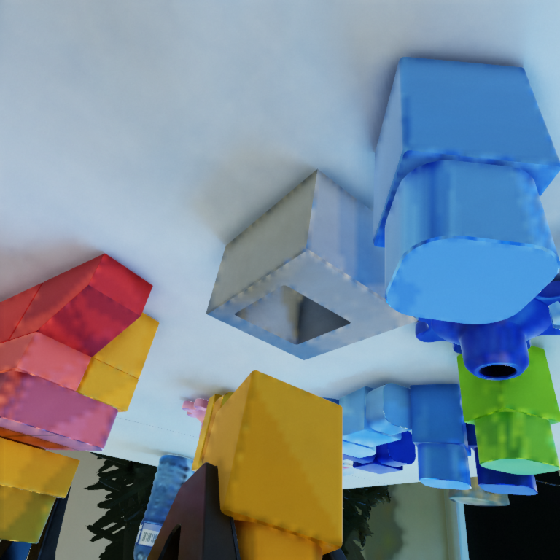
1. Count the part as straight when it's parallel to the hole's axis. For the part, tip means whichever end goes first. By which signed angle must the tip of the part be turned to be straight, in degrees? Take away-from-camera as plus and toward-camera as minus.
-15°
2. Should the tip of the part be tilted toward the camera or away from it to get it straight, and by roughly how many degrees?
Toward the camera, 15°
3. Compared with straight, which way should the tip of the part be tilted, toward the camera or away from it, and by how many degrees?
Toward the camera, 15°
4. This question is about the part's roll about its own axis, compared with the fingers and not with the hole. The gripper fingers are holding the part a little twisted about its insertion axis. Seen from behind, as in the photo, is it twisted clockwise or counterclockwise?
Counterclockwise
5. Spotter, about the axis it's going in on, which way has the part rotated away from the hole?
Counterclockwise
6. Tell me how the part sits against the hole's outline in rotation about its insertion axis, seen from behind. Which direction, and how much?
Counterclockwise, 12 degrees
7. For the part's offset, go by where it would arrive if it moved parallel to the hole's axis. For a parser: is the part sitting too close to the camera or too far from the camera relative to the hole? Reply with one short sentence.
It is too close to the camera.
